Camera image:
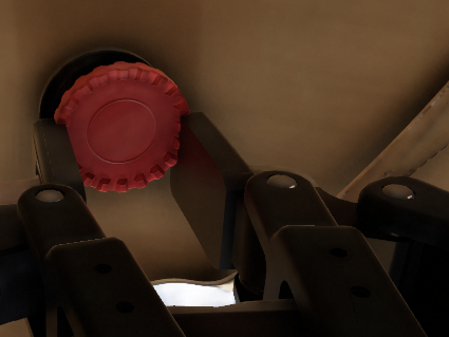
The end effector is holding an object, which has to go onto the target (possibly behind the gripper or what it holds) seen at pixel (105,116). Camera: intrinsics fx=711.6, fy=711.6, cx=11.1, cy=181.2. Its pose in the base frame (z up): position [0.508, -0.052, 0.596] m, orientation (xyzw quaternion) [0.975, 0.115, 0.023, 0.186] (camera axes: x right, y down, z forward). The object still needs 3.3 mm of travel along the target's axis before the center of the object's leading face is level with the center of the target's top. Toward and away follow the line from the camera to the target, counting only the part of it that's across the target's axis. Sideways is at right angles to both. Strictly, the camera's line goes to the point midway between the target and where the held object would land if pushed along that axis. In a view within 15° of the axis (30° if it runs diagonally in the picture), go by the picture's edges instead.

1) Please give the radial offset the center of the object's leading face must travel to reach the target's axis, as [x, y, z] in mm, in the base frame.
[-2.9, 0.2, 0.0]
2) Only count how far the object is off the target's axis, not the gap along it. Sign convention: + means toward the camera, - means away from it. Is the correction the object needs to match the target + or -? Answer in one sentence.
The correction is +.
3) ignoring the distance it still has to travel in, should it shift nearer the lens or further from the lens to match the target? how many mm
nearer the lens, 2.1 mm
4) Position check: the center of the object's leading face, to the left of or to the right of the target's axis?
Right
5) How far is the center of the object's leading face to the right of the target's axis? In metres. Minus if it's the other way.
0.0021
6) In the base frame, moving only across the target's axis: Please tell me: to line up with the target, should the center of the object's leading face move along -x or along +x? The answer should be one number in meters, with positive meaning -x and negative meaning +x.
0.0029
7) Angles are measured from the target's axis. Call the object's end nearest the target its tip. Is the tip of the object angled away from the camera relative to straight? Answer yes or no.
no
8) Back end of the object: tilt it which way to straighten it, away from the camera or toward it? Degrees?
Toward the camera, 9°
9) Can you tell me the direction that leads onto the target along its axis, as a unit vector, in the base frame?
[0.00, 0.00, -1.00]
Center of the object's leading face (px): [118, 124]
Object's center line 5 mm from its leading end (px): [123, 133]
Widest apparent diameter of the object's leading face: 136 px
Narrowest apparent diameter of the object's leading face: 118 px
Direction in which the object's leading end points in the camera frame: [-0.08, -0.49, 0.87]
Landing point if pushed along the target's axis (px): [116, 120]
